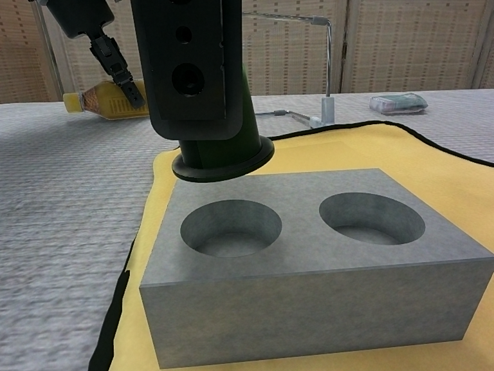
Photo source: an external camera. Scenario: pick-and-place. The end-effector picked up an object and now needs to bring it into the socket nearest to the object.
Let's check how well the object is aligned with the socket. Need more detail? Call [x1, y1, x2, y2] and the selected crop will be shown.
[140, 90, 340, 290]
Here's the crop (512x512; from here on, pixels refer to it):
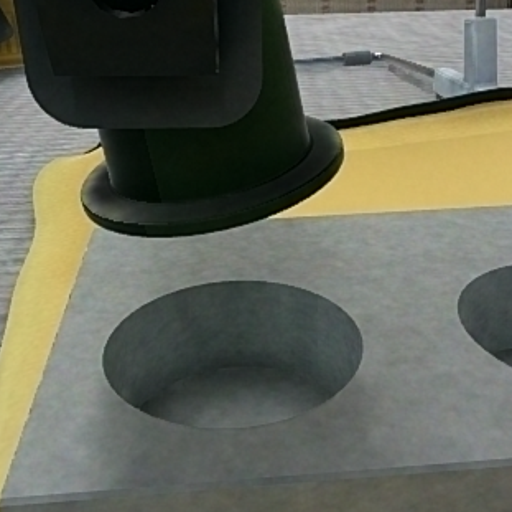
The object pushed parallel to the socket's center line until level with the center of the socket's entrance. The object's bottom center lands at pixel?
(224,331)
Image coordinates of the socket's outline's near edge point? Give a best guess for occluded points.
(239,427)
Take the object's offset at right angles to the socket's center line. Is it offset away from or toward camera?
Away
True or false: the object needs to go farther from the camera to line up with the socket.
False
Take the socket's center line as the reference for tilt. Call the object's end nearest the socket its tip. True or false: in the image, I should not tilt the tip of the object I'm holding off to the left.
False
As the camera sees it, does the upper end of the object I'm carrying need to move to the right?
Yes
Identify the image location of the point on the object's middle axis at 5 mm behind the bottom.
(205,137)
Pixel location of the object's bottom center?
(213,173)
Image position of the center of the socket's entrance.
(233,342)
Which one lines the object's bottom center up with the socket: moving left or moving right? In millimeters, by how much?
1.3 mm right
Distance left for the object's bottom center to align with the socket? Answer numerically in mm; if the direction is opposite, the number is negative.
-1.3
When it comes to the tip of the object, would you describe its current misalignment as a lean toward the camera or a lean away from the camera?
Away
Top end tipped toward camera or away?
toward
